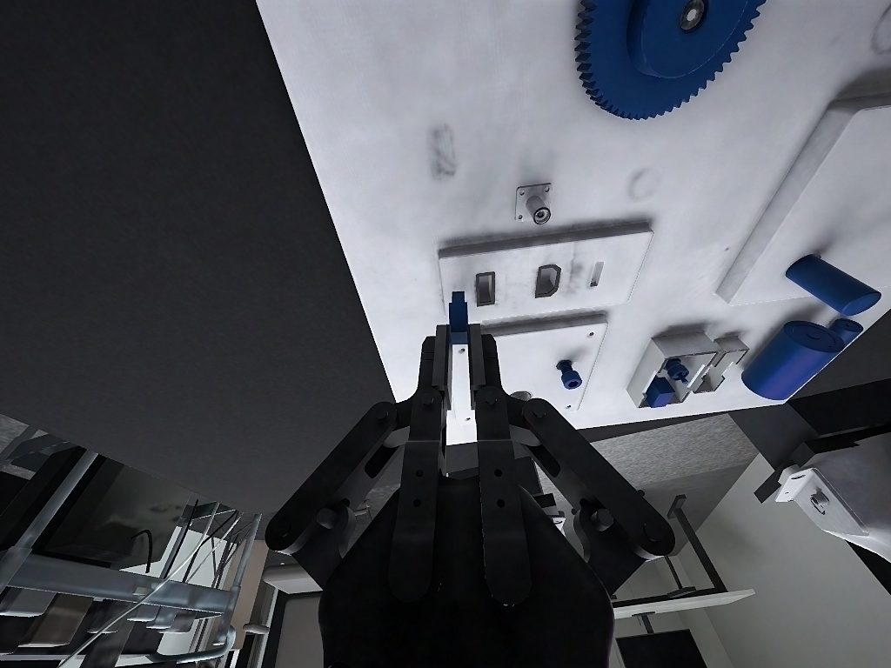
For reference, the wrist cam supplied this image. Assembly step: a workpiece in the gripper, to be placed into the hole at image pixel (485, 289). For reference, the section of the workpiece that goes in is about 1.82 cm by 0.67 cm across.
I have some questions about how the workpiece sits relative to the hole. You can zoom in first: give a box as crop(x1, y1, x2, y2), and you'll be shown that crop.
crop(400, 260, 520, 380)
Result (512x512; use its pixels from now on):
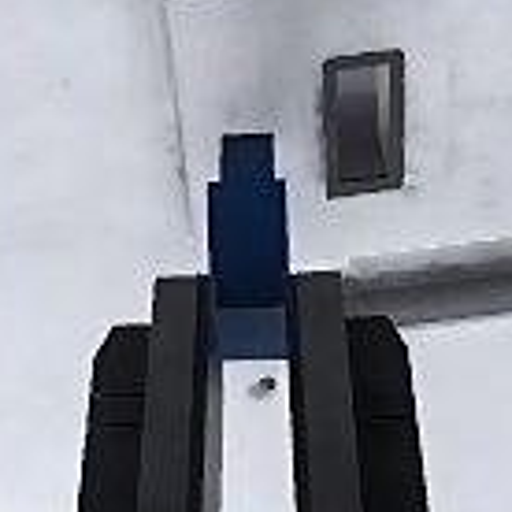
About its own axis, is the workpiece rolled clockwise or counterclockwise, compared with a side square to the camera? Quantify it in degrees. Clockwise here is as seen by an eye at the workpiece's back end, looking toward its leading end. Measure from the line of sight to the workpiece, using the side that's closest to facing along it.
Counterclockwise, 2.9 degrees
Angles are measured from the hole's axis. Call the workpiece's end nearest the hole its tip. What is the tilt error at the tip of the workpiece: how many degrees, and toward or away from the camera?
3.0° toward the camera
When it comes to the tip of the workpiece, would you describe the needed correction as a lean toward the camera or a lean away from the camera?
Away
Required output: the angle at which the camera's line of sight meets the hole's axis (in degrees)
37.7 degrees
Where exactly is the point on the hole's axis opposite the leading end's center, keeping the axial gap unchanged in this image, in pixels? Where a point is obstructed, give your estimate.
[377, 173]
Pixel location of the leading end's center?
[250, 186]
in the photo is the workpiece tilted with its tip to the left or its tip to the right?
right
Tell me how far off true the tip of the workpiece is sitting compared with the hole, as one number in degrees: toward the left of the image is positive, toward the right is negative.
-7.1°
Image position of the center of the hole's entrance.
[363, 126]
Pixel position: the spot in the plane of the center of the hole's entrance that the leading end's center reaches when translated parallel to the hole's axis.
[241, 137]
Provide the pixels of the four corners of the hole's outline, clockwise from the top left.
[334, 70], [391, 63], [390, 177], [337, 184]
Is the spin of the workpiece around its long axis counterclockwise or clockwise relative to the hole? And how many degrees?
Clockwise, 0.4 degrees
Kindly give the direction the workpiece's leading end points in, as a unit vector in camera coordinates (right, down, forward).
[0.03, -0.75, 0.66]
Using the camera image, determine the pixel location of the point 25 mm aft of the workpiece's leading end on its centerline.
[251, 329]
